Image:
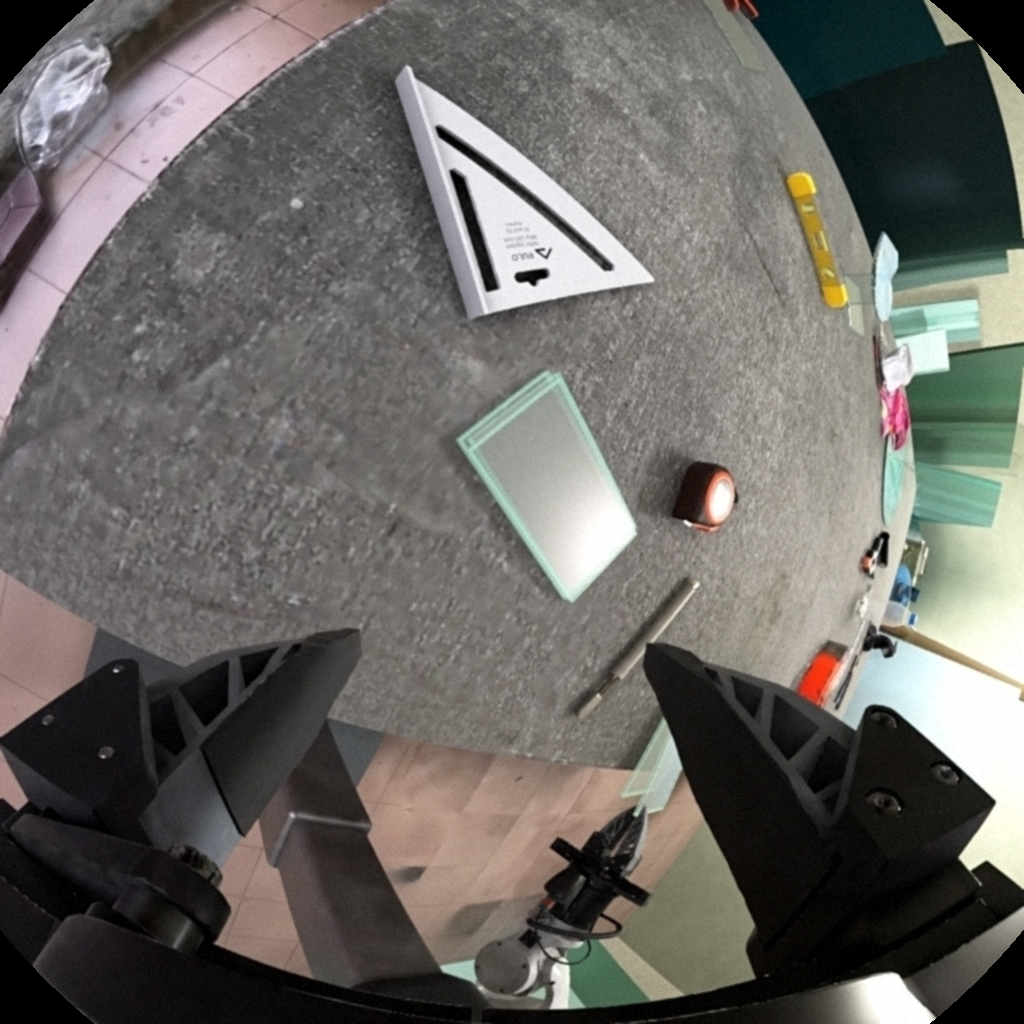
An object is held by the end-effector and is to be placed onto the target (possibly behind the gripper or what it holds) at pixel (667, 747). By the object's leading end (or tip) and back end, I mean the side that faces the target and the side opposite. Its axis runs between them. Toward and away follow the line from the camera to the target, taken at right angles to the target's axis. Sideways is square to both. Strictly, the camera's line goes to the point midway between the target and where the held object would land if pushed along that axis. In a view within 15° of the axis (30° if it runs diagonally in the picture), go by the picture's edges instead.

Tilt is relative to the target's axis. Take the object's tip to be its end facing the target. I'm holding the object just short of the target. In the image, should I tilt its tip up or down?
Up
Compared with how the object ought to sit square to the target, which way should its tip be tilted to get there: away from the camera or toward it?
Away from the camera
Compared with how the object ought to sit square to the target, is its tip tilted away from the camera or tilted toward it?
Toward it
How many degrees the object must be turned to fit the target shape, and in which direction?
3° counterclockwise
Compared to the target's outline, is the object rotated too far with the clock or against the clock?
with
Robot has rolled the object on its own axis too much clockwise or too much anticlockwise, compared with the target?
clockwise
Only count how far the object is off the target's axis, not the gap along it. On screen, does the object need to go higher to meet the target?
Yes
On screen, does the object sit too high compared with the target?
No
